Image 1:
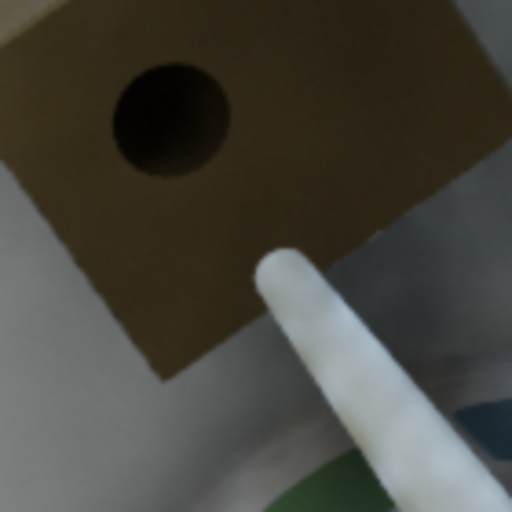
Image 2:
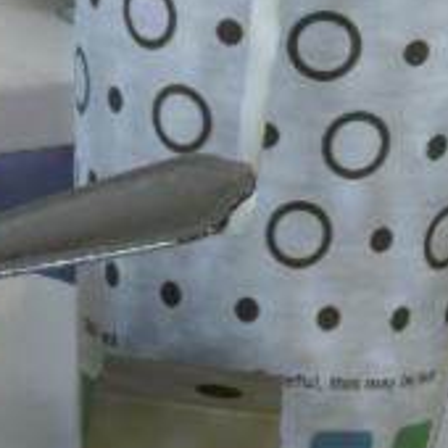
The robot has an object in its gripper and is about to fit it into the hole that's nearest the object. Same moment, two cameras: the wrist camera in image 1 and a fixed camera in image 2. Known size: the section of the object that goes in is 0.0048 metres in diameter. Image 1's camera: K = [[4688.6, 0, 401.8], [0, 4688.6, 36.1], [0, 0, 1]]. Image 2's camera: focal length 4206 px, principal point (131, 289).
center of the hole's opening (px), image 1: (171, 120)
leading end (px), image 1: (281, 273)
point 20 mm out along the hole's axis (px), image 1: (248, 227)
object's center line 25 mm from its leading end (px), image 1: (402, 435)
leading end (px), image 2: (238, 235)
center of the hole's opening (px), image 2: (218, 391)
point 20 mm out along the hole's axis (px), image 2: (235, 265)
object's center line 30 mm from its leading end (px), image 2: (262, 43)
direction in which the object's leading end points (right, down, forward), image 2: [-0.11, 0.97, 0.23]
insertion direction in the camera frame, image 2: [-0.12, 0.97, 0.23]
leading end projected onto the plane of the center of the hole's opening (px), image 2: (219, 388)
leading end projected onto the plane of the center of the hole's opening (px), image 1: (184, 139)
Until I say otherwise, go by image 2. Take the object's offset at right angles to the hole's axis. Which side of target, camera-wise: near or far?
Far.
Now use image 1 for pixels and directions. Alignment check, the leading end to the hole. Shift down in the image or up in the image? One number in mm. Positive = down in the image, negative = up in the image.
-1.3
